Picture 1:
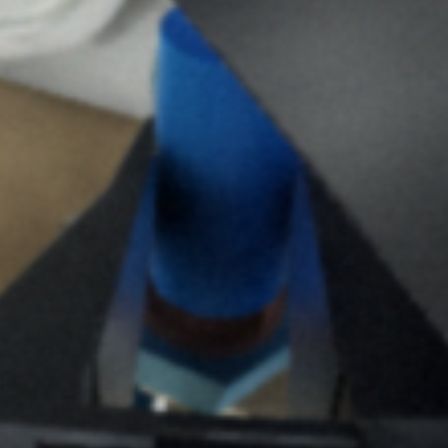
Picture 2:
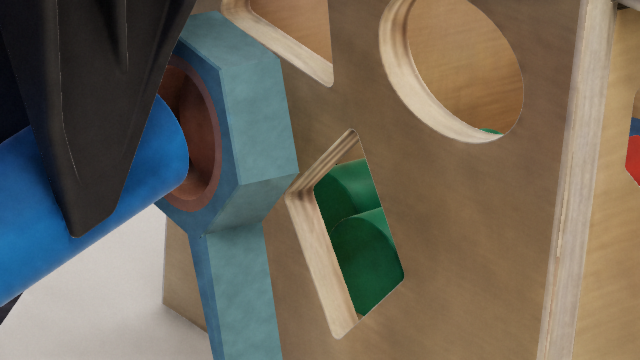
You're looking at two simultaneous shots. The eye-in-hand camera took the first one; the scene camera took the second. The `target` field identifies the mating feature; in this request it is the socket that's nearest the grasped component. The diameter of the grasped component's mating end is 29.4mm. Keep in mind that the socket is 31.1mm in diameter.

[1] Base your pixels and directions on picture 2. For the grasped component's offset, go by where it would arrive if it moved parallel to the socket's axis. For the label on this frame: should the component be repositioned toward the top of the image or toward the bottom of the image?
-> Bottom

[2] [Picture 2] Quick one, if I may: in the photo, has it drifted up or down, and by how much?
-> Up, 1.9 mm

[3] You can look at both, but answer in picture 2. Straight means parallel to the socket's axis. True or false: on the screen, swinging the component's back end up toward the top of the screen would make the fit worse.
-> False

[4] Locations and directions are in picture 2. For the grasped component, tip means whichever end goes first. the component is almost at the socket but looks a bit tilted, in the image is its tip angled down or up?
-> its tip is angled up.

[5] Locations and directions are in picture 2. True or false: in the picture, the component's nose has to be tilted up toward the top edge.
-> False

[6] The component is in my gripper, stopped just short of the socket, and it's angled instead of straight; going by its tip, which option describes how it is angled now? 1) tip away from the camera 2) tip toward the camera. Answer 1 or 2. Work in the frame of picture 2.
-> 1

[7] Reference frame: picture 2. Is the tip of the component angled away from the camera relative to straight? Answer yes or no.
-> yes

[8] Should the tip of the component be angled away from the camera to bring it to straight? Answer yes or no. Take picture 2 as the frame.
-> no
